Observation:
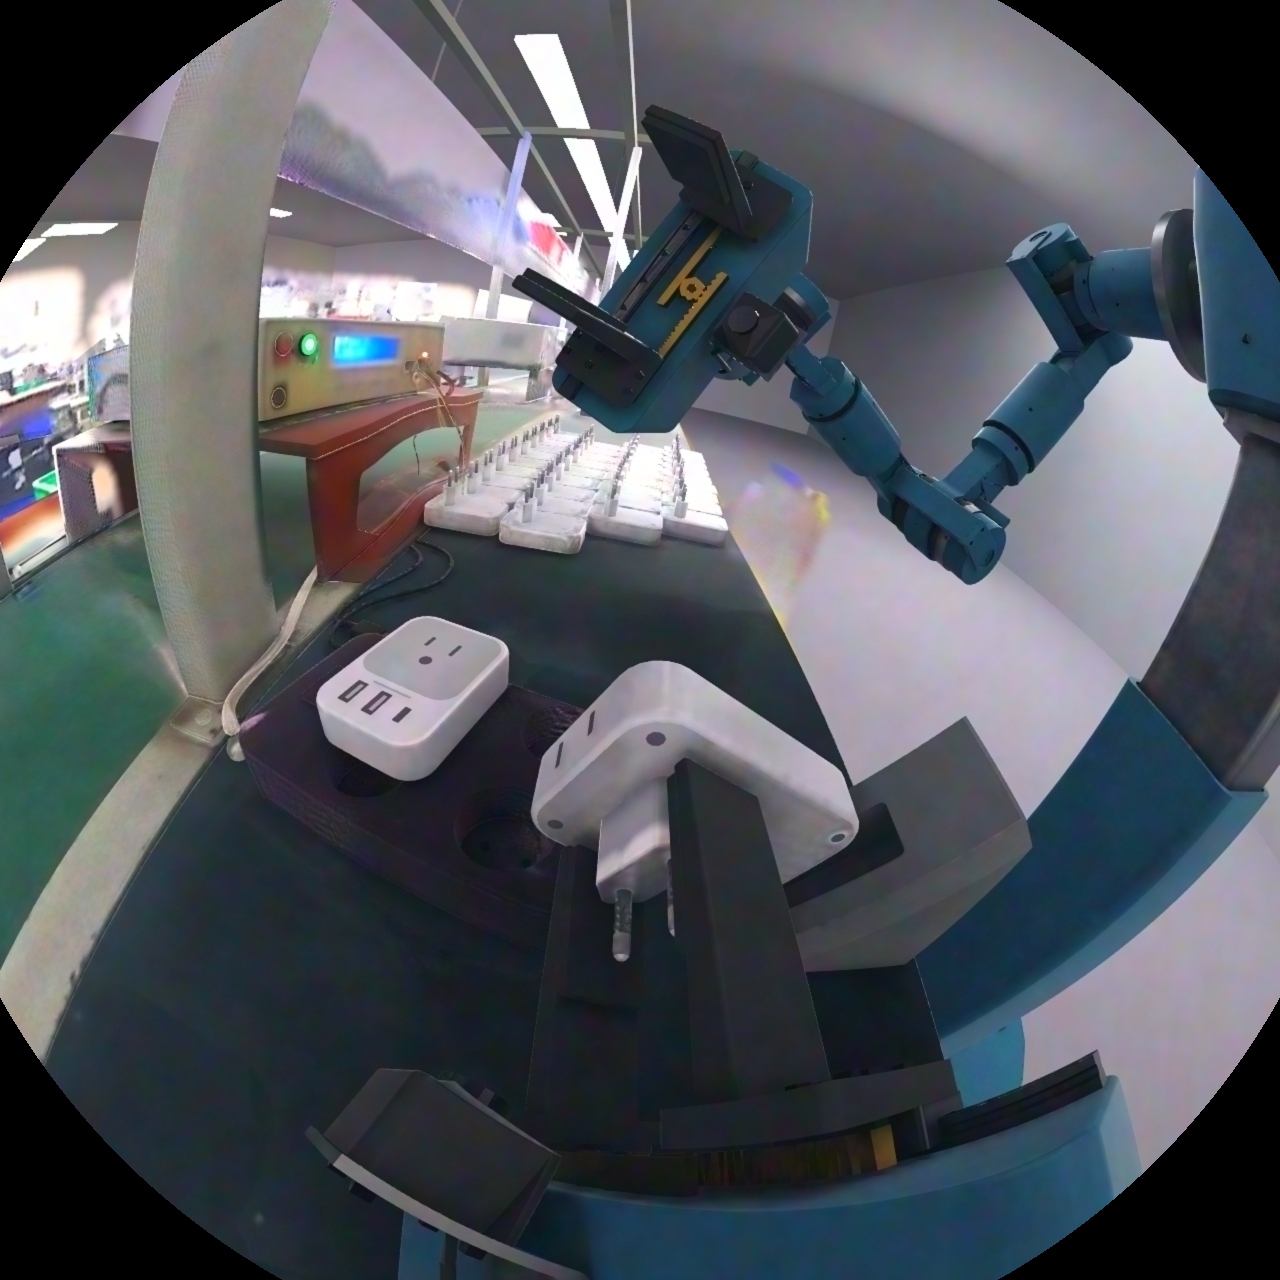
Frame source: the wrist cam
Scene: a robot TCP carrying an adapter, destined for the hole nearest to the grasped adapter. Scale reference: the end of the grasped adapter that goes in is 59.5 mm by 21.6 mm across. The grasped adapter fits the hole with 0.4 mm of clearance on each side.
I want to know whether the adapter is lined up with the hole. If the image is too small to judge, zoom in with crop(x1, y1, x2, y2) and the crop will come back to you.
crop(480, 630, 970, 1120)
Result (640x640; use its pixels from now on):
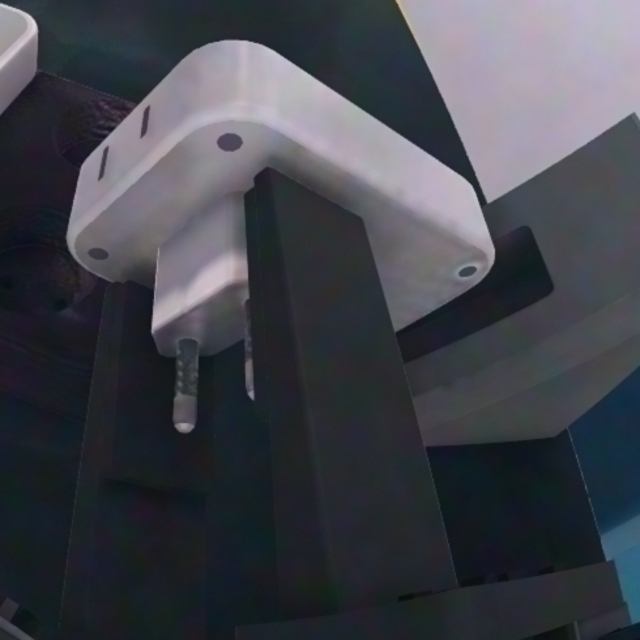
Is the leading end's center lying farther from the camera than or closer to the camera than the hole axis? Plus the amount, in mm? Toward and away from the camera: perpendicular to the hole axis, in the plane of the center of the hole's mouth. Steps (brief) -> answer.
Leading end at (411, 288), hole at (442, 306)
Gap along the axis ≈ 15.9 mm
Pushed straight in, it lands at (437, 303)
Its miss has a component of 5.7 px farther from the camera
Scale that way ≈ 3.08 px/mm
Offset = 5.7 / 3.08 = 1.9 mm
=> farther, 1.9 mm
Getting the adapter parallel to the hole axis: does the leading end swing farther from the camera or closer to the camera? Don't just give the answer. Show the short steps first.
If it were straight, the adapter would be seen about 33° from end-on
It's seen about 44° from end-on
Its rear end leans 44 - 33 = 11° farther from the camera, so its leading end points closer to the camera
=> farther
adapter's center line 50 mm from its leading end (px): (263, 217)
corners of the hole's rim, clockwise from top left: (343, 314), (527, 220), (556, 291), (356, 382)
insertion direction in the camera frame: [0.67, 0.56, 0.48]
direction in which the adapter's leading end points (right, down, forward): [0.79, 0.52, 0.33]
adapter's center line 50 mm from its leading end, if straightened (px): (295, 217)
